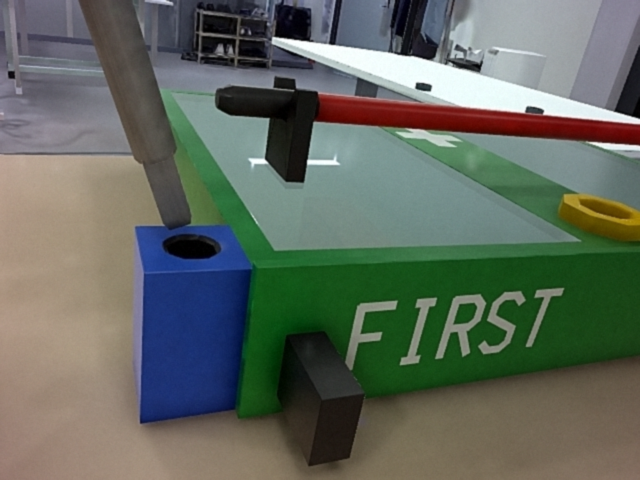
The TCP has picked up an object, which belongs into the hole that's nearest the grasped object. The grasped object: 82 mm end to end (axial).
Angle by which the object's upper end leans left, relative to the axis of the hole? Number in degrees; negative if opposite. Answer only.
18
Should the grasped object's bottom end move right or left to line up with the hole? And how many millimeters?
Right, 4.0 mm
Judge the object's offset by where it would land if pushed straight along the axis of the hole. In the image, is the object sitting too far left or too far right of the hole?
Left
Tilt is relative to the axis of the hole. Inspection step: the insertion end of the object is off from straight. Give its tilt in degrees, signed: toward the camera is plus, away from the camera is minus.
-4°
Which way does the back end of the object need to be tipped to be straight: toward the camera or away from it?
The back end needs to be tipped away from the camera.
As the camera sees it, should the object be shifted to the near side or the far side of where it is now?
the near side
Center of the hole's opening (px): (192, 246)
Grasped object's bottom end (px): (178, 223)
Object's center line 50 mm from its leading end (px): (118, 38)
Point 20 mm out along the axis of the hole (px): (196, 177)
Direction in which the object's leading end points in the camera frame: [0.14, 0.84, 0.52]
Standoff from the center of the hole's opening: 4.2 mm
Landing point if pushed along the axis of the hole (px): (178, 236)
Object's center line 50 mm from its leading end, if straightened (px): (188, 35)
